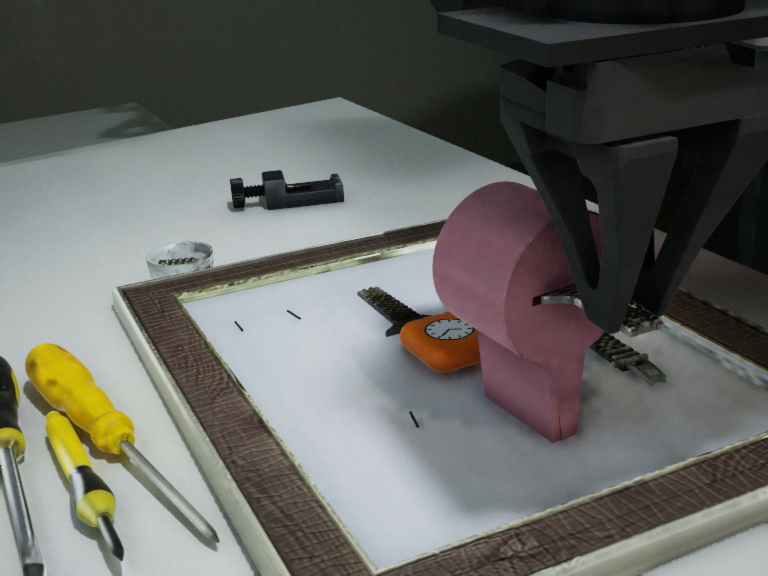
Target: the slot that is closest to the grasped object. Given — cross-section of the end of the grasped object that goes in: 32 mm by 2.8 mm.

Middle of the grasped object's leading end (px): (575, 287)
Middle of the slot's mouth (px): (568, 290)
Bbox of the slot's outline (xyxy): [532, 275, 602, 306]
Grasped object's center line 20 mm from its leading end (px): (615, 307)
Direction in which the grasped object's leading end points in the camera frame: [-0.52, -0.34, 0.78]
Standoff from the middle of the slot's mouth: 2.5 mm
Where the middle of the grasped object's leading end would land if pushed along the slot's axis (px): (571, 285)
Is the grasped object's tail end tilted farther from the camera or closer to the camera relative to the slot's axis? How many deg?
1 deg farther
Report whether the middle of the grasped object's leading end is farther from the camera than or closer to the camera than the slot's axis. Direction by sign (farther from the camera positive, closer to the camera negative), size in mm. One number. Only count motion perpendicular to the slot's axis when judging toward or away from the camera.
+0.1
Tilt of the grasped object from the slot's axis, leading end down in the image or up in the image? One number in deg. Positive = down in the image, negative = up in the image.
0
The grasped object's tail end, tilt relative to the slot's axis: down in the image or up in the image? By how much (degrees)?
0 deg
